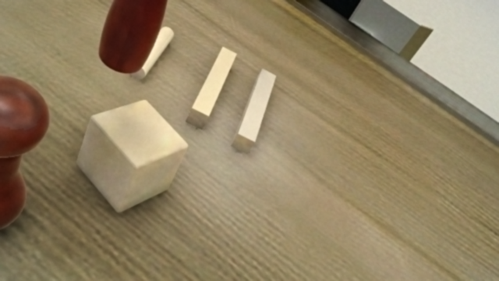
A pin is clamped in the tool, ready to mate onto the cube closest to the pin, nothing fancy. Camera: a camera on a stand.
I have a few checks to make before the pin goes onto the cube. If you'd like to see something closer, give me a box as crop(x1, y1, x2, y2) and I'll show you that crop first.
crop(0, 0, 260, 260)
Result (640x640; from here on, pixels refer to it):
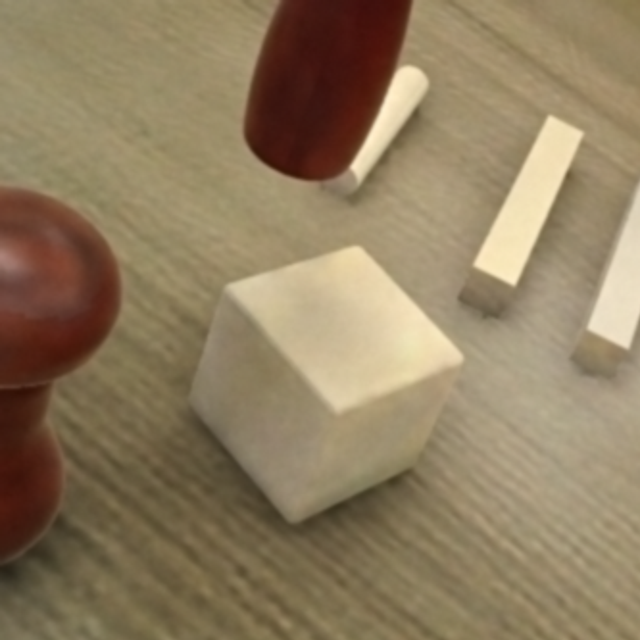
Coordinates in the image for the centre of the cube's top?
[349, 320]
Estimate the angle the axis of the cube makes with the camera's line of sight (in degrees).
48 degrees
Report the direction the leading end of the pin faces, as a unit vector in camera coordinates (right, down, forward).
[-0.43, 0.65, 0.63]
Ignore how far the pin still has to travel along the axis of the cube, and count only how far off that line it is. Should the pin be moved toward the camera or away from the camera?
toward the camera
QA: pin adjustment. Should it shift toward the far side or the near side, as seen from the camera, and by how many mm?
Near side, 6.3 mm
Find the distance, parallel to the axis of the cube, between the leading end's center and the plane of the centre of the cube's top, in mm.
24.1 mm
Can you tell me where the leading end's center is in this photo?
[297, 145]
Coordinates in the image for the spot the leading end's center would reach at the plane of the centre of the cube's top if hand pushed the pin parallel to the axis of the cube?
[258, 259]
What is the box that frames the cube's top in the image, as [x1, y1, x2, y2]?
[222, 240, 469, 412]
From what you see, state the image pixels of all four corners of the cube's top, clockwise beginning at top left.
[222, 281], [360, 240], [469, 356], [337, 412]
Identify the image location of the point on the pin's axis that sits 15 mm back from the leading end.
[325, 67]
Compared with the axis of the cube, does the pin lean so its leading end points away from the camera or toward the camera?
away
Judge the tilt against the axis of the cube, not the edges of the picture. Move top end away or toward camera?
away
